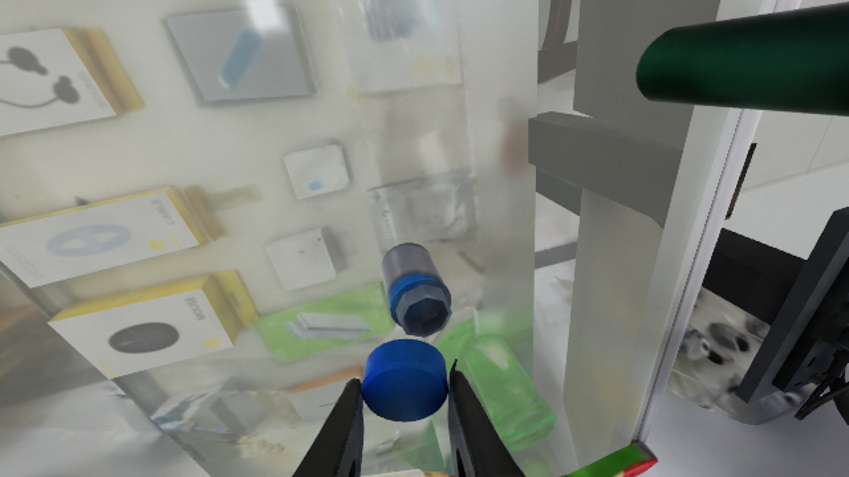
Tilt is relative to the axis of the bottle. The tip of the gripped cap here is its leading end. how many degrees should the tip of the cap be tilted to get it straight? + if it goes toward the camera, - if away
+3°
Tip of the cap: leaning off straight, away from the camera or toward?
Away
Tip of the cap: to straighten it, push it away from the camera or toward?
Toward
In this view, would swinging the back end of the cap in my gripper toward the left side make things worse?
Yes
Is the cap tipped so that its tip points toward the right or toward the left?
Its tip points toward the right.
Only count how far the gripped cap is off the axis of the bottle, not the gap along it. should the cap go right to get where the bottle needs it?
yes
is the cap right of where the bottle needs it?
no
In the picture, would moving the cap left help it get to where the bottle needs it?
No
